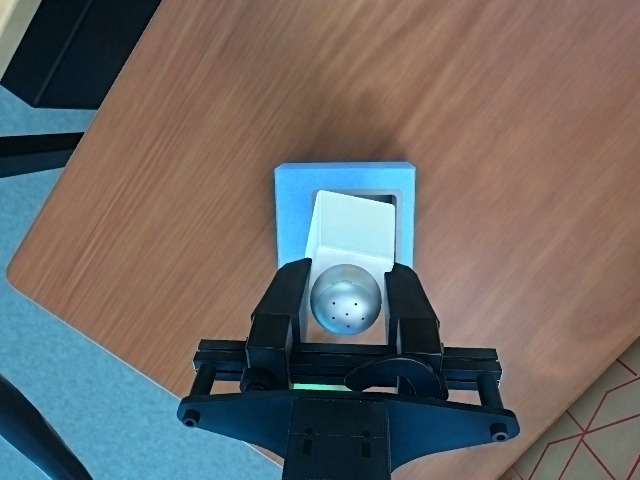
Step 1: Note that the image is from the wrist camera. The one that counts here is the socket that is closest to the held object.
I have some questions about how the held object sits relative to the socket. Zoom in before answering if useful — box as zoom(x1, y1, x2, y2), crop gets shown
zoom(210, 100, 460, 350)
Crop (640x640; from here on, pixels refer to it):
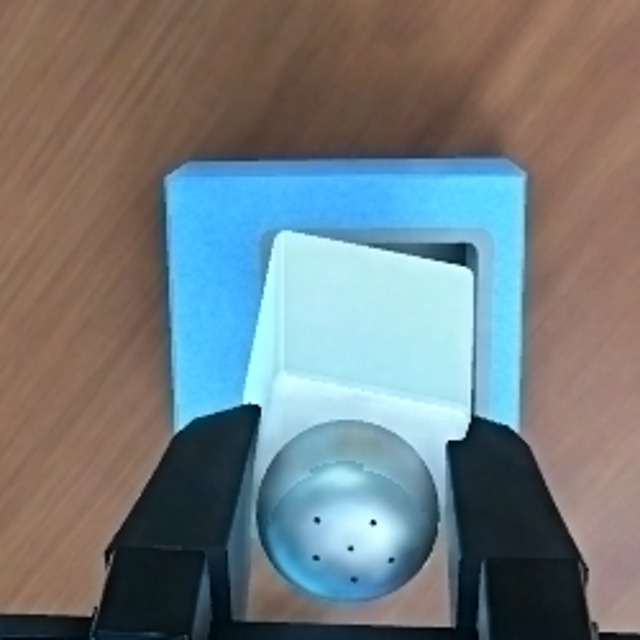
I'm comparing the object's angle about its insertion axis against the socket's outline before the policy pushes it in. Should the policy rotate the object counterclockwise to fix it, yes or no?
Yes.
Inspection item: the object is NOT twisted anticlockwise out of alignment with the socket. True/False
True
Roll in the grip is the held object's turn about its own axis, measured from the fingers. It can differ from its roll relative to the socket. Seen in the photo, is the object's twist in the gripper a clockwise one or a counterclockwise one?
It's a clockwise twist.
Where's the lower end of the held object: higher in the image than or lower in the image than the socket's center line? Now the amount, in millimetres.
Higher, 6.4 mm
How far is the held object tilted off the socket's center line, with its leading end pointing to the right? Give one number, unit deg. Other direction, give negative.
0
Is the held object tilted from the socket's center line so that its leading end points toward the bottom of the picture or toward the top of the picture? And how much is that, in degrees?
Up, 10 degrees
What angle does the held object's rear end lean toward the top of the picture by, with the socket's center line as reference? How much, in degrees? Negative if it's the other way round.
-10
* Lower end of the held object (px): [355, 333]
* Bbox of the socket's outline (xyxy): [274, 242, 478, 429]
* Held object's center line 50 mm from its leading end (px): [354, 462]
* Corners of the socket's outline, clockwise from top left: [274, 243], [478, 242], [474, 429], [278, 428]
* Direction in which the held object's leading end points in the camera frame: [0.06, -0.41, 0.91]
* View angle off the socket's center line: 13 degrees
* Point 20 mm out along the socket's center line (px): [377, 361]
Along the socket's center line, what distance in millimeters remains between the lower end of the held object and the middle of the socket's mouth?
Hard to tell when looking along the axis: roughly 1 to 27 mm. A look from the side would settle it.
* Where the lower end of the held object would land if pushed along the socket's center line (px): [356, 307]
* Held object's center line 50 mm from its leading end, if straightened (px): [354, 409]
